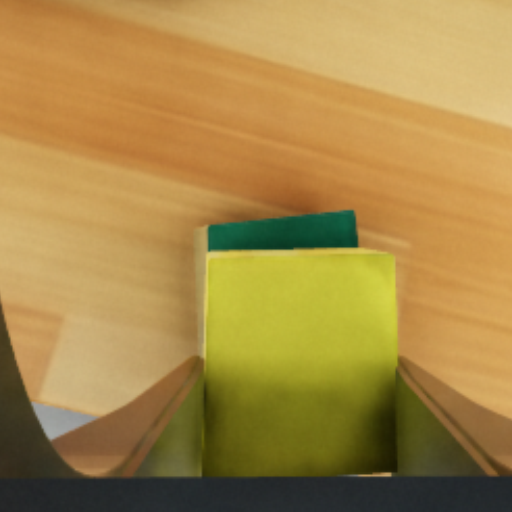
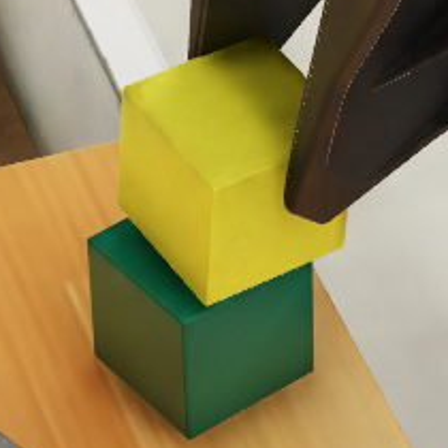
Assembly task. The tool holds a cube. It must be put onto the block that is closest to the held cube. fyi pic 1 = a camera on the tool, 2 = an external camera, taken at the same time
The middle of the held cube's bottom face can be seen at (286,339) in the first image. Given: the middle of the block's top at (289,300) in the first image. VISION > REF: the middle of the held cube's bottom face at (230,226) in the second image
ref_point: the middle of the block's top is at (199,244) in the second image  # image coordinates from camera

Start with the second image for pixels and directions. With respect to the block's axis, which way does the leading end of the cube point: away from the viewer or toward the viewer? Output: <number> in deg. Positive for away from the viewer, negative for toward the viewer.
3
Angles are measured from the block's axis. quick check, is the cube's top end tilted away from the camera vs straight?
no
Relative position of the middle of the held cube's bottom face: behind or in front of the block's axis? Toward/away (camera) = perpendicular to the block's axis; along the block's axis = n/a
Behind
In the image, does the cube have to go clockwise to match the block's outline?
No.
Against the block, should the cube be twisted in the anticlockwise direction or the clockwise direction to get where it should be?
anticlockwise
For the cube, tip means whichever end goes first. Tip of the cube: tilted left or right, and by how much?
Left by 4°
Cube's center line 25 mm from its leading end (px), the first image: (300,359)
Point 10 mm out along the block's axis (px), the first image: (299,303)
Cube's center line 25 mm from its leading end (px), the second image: (238,124)
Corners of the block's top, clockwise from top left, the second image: (83,235), (215,168), (315,253), (181,324)
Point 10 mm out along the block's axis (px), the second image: (197,202)
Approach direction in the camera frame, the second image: [0.02, 0.76, 0.65]
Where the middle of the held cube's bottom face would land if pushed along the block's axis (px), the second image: (230,235)
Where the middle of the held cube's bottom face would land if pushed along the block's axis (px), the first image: (284,338)
